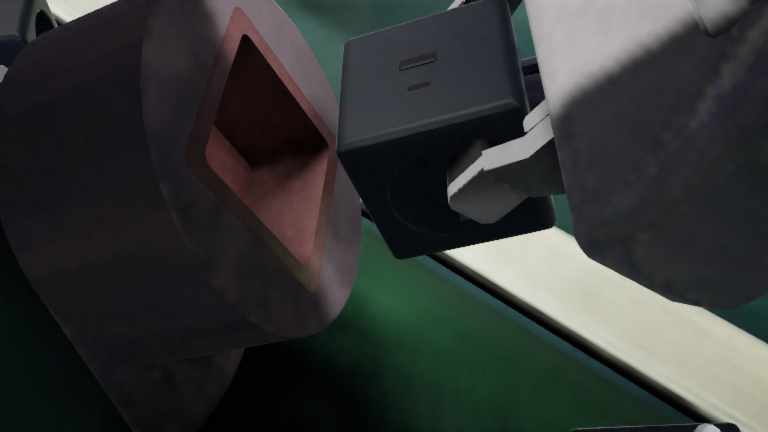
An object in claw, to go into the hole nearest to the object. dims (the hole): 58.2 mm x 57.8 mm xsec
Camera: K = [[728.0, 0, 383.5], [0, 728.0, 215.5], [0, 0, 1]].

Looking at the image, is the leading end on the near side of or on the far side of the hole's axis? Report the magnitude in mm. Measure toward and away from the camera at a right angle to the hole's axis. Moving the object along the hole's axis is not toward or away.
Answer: far side, 22 mm
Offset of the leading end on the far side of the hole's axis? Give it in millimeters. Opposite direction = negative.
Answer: 22
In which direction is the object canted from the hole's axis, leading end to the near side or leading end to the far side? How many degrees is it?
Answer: near side, 7 deg
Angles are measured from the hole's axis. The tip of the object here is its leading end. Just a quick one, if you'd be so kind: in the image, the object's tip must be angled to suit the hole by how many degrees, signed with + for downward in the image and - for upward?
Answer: +2°
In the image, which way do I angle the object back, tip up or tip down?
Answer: Tip down
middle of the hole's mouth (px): [276, 150]
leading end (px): [366, 152]
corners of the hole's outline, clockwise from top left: [243, 28], [330, 145], [308, 271], [202, 157]
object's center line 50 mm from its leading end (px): [509, 116]
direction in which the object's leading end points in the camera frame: [-0.94, 0.21, 0.26]
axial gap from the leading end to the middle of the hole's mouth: 21 mm
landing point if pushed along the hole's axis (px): [312, 167]
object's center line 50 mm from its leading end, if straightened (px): [505, 112]
